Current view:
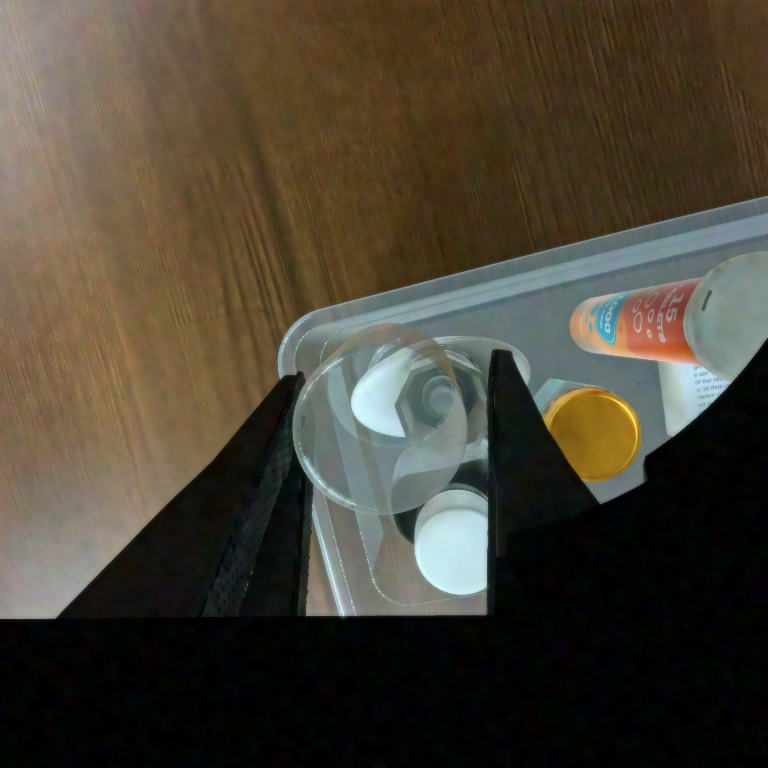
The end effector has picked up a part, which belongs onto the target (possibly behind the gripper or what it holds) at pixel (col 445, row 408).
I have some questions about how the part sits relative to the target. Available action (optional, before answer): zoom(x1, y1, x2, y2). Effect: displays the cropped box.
zoom(240, 180, 650, 590)
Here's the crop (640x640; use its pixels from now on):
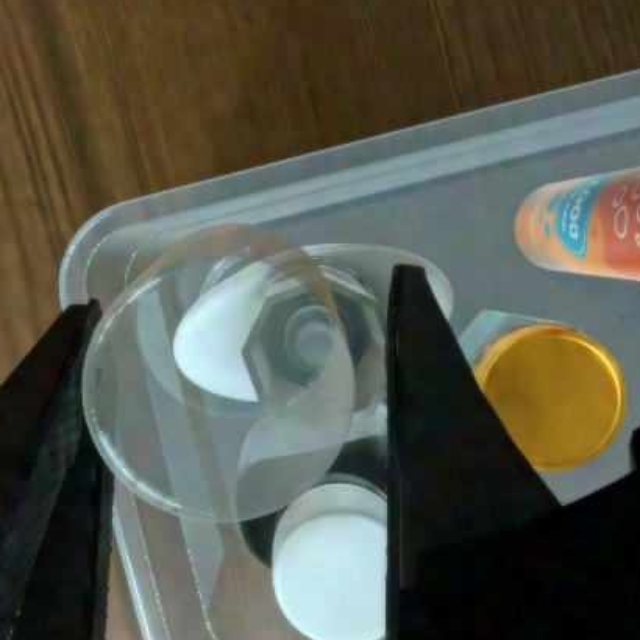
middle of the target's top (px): (320, 356)
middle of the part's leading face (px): (235, 322)
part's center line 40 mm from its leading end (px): (220, 381)
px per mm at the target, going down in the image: 6.1
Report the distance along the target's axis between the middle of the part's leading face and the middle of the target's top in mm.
Can't tell exactly from nearly end-on: roughly 0 to 13 mm. A look from the side would settle it.
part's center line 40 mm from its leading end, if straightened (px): (216, 357)
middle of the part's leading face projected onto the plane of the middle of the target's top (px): (237, 320)
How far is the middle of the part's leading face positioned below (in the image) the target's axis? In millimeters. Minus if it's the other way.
-6
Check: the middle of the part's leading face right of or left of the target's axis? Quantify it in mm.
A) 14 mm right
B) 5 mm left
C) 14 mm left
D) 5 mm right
C
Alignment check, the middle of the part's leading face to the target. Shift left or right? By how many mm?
right, 14 mm
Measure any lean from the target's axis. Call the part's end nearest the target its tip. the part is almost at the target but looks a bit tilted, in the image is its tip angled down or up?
its tip is angled up.
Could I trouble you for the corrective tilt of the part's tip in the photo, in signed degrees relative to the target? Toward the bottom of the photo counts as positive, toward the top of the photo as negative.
+4°
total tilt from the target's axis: 4 deg
